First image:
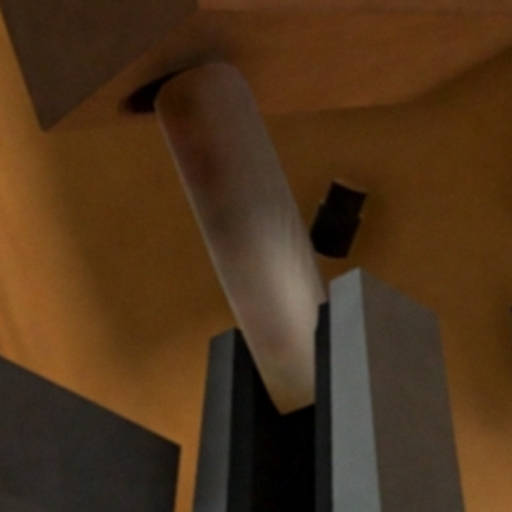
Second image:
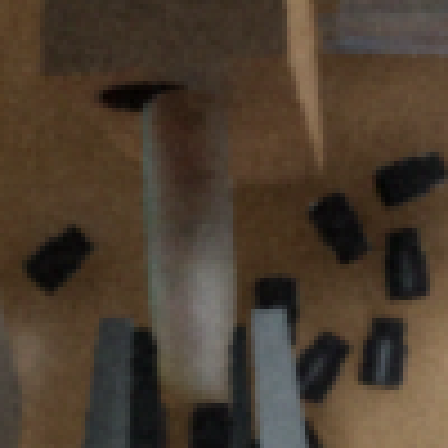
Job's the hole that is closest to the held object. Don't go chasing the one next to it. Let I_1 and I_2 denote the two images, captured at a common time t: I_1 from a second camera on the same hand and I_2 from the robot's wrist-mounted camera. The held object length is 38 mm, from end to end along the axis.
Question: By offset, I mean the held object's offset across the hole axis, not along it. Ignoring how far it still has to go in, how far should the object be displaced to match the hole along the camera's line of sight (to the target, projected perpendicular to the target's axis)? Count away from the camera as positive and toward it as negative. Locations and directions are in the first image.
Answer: +5.1 mm
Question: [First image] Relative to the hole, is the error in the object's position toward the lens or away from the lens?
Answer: Toward the lens
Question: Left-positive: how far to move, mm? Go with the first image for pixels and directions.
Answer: 2.6 mm
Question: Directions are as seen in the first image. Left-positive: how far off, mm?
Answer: -2.6 mm
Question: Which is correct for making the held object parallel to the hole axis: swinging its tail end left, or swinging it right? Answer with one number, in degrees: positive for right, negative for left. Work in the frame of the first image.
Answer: -1
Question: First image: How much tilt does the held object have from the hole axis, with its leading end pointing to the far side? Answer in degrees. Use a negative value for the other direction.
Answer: -1
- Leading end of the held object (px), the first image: [194, 79]
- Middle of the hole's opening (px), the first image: [174, 90]
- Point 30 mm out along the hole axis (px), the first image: [263, 332]
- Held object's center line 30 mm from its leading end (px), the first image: [292, 329]
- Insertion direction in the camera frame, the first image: [-0.36, -0.92, 0.15]
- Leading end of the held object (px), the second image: [184, 98]
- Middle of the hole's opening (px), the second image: [145, 97]
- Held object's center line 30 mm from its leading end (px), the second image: [193, 337]
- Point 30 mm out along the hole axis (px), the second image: [150, 331]
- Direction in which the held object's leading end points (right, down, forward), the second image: [-0.04, -0.96, 0.29]
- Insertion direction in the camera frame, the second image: [-0.04, -0.95, 0.31]
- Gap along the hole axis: 1.0 mm
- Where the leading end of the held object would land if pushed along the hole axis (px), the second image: [184, 90]
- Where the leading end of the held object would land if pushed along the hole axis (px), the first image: [191, 70]
